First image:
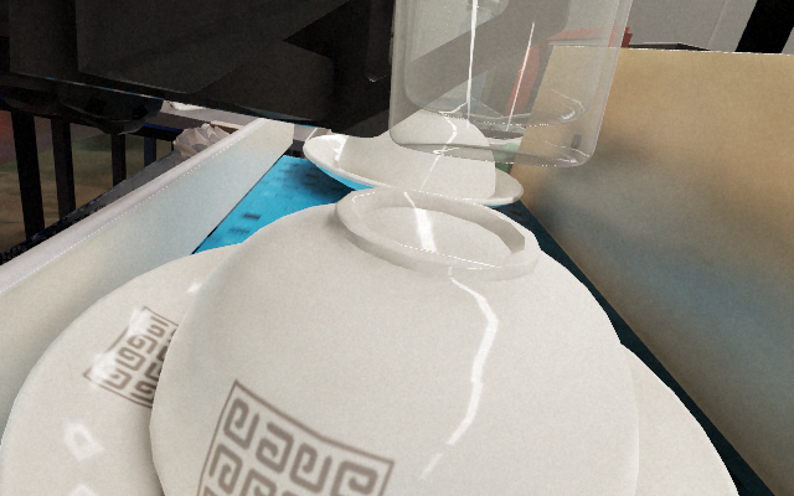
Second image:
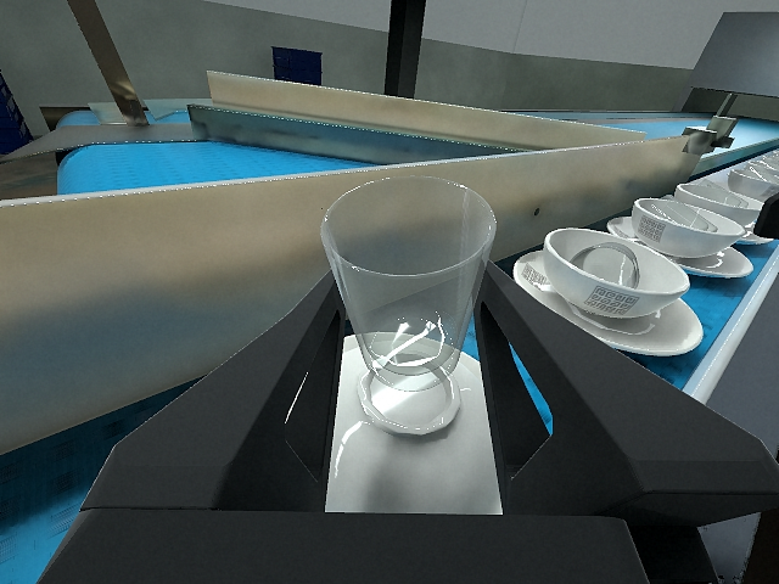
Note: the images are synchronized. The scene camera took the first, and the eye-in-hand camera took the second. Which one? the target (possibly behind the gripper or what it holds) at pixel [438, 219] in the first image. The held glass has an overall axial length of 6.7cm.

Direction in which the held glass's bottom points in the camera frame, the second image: [0.06, 0.68, 0.73]
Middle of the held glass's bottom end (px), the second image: (410, 349)
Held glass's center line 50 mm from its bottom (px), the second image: (408, 262)

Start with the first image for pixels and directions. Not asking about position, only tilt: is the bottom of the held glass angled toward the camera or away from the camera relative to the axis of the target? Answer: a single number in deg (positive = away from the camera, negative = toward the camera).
-13

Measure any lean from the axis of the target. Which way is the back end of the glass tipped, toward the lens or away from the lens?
Away from the lens

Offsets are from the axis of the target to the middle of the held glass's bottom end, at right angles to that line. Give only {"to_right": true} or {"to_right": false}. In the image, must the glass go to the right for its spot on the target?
{"to_right": false}

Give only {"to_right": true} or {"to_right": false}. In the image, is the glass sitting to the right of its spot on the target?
{"to_right": true}

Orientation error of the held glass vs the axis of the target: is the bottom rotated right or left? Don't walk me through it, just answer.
Right
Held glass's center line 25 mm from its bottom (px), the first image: (504, 28)
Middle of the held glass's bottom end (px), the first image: (485, 156)

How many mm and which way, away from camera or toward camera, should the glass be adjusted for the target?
1.7 mm away from the camera.
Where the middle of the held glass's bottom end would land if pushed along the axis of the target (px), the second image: (405, 374)
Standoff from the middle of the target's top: 15.9 mm
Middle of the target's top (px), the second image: (409, 386)
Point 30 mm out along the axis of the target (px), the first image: (473, 78)
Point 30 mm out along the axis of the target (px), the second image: (419, 336)
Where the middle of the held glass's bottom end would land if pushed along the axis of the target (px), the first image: (466, 228)

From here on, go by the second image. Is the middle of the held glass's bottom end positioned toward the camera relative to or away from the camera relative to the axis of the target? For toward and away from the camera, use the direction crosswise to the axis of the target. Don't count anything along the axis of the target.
Away

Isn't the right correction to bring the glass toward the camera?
Yes

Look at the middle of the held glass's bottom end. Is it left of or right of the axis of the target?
Left

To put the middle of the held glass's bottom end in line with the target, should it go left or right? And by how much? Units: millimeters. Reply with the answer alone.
Right, 2.5 mm
